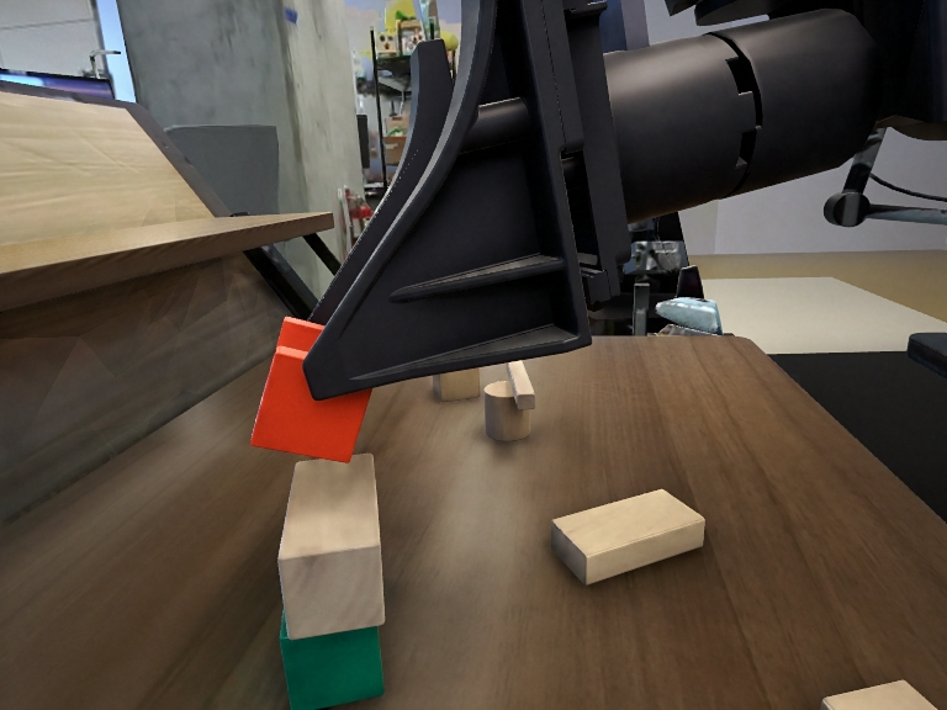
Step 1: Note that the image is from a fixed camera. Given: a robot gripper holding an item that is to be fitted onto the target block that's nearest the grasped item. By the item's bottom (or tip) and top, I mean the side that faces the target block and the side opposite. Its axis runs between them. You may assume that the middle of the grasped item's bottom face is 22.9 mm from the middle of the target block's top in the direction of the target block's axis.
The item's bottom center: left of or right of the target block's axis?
left

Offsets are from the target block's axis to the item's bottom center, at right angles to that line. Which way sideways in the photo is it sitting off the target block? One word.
left

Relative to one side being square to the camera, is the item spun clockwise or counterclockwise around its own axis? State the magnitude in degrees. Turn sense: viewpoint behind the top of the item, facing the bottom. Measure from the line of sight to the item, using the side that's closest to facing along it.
counterclockwise, 4°

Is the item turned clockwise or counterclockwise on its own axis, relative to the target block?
counterclockwise

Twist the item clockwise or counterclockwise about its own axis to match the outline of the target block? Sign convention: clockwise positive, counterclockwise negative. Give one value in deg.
3

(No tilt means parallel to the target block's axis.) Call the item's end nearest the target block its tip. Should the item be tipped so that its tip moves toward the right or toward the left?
Its tip should move toward the right.

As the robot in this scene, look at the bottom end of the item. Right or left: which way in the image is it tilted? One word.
left

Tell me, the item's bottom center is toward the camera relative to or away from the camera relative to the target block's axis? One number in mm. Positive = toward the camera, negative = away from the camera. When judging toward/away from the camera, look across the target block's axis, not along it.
-14.1

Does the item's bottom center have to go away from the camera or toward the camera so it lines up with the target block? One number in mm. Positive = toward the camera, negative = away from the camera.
14.1

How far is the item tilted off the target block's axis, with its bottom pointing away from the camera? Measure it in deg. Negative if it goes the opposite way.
-1

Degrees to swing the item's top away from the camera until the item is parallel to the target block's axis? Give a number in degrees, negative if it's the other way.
-1
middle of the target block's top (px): [332, 496]
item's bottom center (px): [302, 421]
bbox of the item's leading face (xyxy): [248, 386, 349, 464]
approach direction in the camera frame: [0.04, 0.95, 0.29]
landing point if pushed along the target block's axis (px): [310, 480]
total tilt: 21°
